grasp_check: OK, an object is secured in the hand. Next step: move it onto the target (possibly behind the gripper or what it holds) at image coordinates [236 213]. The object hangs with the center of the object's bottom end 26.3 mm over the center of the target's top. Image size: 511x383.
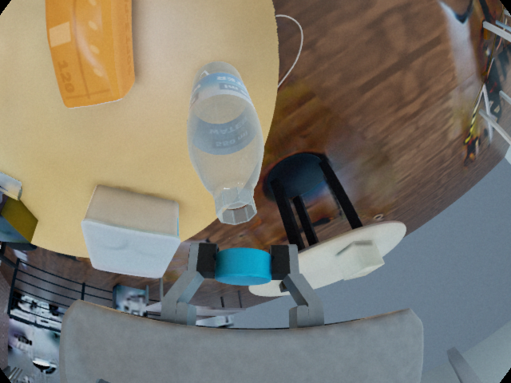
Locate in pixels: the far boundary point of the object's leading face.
[245, 262]
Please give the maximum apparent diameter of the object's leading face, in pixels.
55
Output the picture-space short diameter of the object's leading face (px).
16
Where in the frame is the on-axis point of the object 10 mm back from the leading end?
[243, 272]
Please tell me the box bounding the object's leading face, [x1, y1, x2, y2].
[216, 246, 271, 262]
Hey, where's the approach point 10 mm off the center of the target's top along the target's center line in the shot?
[239, 227]
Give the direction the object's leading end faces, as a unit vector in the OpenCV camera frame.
[0.01, -0.83, 0.56]
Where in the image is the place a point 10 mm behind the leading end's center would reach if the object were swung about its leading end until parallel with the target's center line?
[246, 271]
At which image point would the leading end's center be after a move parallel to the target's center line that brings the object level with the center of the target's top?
[236, 217]
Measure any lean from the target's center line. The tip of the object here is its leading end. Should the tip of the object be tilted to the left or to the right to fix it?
The tip should be tilted to the left.
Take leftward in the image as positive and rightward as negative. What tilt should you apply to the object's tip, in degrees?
12°
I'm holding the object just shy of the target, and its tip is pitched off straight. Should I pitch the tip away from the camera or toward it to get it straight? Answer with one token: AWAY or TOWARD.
AWAY
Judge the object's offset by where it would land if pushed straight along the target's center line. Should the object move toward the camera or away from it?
toward
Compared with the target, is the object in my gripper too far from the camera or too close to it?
It's too far from the camera.
